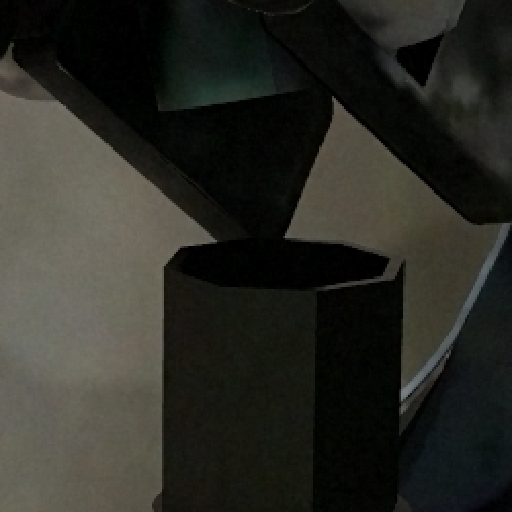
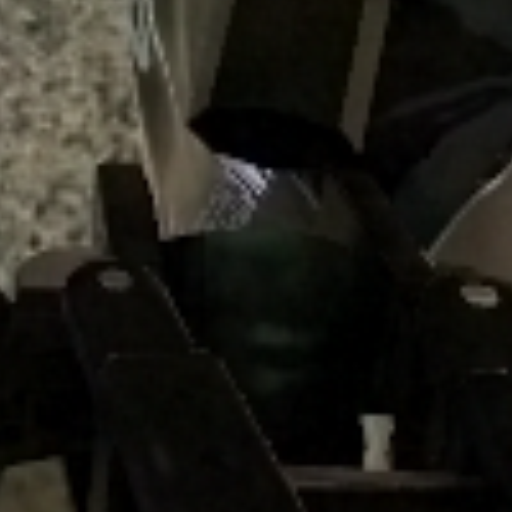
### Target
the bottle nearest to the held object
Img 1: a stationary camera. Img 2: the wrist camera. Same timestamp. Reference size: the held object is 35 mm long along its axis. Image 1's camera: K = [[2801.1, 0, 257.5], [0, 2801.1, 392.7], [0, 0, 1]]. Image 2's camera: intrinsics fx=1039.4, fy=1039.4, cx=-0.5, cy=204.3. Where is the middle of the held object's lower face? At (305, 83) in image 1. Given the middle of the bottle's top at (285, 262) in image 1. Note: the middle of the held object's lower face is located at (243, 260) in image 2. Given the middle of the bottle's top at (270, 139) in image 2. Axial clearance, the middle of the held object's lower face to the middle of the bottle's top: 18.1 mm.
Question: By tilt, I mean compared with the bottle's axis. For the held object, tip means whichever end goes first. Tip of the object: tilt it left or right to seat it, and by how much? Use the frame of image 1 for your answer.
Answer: Left by 11°
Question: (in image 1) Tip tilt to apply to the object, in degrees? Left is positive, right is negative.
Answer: +11°
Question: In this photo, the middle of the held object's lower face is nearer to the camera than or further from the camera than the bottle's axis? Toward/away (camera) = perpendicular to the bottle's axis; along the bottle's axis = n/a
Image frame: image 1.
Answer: further
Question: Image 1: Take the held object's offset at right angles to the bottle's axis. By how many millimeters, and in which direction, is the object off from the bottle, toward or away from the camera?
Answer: 2.9 mm away from the camera
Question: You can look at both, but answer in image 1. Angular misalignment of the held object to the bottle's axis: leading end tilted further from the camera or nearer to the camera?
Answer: nearer
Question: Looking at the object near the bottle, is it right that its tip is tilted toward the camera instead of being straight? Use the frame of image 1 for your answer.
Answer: Yes
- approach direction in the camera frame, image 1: [-0.01, 0.96, 0.27]
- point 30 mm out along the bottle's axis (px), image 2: (226, 333)
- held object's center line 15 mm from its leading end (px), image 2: (246, 362)
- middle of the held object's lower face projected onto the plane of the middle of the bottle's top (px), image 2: (269, 148)
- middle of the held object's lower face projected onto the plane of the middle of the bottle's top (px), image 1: (302, 256)
